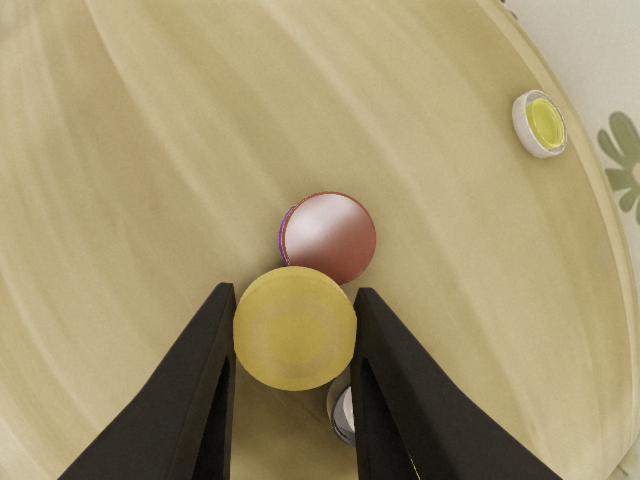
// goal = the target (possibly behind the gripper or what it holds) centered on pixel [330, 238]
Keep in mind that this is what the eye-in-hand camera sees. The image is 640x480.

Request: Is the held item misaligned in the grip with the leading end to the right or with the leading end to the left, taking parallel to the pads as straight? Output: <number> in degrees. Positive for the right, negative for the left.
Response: 0

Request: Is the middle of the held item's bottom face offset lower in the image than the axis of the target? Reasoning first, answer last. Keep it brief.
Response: Leading end at [294, 322], target at [330, 238]
Gap along the axis ≈ 14.1 mm
Pushed straight on, it lands at [292, 309]
Its miss has a component of 70.9 px toward the bottom of the picture
Scale that way ≈ 3.34 px/mm
Offset = 70.9 / 3.34 = 21.2 mm
So: Yes

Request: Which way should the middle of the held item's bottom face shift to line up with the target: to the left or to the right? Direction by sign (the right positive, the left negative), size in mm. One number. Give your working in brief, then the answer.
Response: Leading end at [294, 322], target at [330, 238]
Gap along the axis ≈ 14.1 mm
Pushed straight on, it lands at [292, 309]
Its miss has a component of 38.8 px to the left
Scale that way ≈ 3.36 px/mm
Offset = 38.8 / 3.36 = 11.5 mm
So: 11.5

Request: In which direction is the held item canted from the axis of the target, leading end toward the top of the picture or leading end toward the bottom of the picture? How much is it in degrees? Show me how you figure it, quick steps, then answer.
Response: Leading end at [294, 322]
10 mm back along its center line: [295, 338]
If it were straight, that would be at [296, 334]
The difference has a component of 4.4 px toward the bottom of the picture
At about 4.21 px/mm, that's 4.4 / 4.21 = 1.0 mm
Its tail end leans asin(1.0 / 10) = 6° that way, so its leading end points toward the top of the picture
So: Up, 6°
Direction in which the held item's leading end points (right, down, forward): [-0.12, -0.11, 0.99]
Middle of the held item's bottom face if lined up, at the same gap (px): [339, 238]
